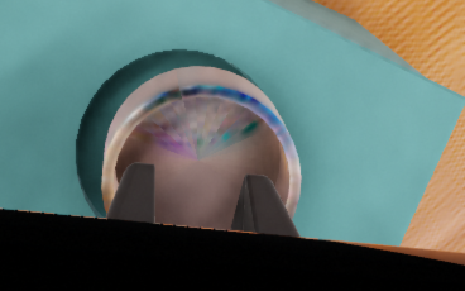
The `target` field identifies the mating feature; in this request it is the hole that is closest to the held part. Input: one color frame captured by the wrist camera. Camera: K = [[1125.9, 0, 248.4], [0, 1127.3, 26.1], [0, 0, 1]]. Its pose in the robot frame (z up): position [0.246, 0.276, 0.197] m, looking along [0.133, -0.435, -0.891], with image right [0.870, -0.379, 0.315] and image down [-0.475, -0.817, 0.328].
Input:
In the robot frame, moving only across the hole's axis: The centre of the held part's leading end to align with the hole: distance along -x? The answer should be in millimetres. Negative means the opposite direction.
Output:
1.6
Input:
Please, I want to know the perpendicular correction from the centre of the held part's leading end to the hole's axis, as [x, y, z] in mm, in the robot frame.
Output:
[-1.6, -0.2, 0.1]
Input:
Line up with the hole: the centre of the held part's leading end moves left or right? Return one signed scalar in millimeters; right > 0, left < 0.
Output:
-1.3
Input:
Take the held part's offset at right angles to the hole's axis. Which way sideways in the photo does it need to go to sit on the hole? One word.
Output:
left
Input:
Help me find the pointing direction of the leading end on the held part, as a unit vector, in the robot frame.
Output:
[0.13, -0.25, -0.96]
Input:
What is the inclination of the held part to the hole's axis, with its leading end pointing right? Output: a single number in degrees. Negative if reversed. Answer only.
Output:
4
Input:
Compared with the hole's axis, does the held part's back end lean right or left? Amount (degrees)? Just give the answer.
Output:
left, 4°
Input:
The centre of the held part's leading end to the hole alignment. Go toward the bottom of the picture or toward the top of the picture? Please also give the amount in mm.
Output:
down, 1.0 mm
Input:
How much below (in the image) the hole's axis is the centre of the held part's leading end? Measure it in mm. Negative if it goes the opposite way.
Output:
-1.0
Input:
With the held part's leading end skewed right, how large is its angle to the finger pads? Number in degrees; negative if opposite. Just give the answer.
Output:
1
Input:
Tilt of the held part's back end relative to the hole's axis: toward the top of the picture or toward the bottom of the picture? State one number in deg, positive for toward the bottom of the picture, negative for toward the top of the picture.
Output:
9
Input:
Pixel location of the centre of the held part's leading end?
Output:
(197, 156)
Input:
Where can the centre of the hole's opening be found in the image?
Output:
(180, 153)
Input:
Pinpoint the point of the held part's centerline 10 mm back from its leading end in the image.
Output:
(201, 177)
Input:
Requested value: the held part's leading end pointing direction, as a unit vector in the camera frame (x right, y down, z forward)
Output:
[-0.10, -0.17, 0.98]
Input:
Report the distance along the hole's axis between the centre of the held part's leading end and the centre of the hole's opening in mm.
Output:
Can't tell exactly when looking along the axis: roughly 8 to 27 mm. A look from the side would help.
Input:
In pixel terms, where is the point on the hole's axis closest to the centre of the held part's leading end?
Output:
(188, 163)
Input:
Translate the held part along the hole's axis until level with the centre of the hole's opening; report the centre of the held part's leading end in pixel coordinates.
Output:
(188, 146)
